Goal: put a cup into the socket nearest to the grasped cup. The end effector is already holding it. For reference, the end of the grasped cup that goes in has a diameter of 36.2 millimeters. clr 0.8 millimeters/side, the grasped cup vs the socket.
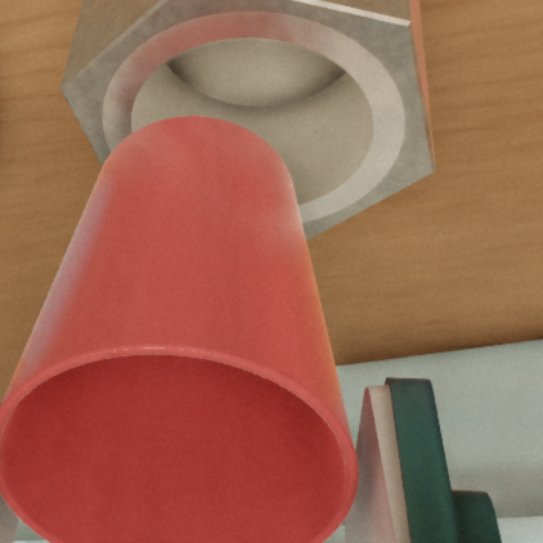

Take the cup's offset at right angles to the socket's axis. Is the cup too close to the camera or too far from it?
Too far

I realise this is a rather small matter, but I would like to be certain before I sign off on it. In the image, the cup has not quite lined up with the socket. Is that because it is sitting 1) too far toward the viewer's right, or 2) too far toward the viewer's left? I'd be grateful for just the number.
2

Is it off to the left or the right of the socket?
left

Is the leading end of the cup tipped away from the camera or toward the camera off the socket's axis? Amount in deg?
13° away

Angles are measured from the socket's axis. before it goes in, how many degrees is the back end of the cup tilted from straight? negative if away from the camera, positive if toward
+13°

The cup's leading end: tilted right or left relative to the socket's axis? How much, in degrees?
1° left

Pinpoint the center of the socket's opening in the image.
[250, 132]

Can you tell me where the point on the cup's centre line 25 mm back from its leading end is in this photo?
[185, 308]

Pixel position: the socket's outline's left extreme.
[131, 122]

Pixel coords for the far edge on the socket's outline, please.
[240, 210]

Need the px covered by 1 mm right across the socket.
6.4

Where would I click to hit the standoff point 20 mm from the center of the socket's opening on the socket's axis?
[243, 231]

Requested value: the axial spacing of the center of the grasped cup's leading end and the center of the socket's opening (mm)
9.6

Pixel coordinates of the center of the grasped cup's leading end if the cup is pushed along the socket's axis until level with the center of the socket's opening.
[200, 156]
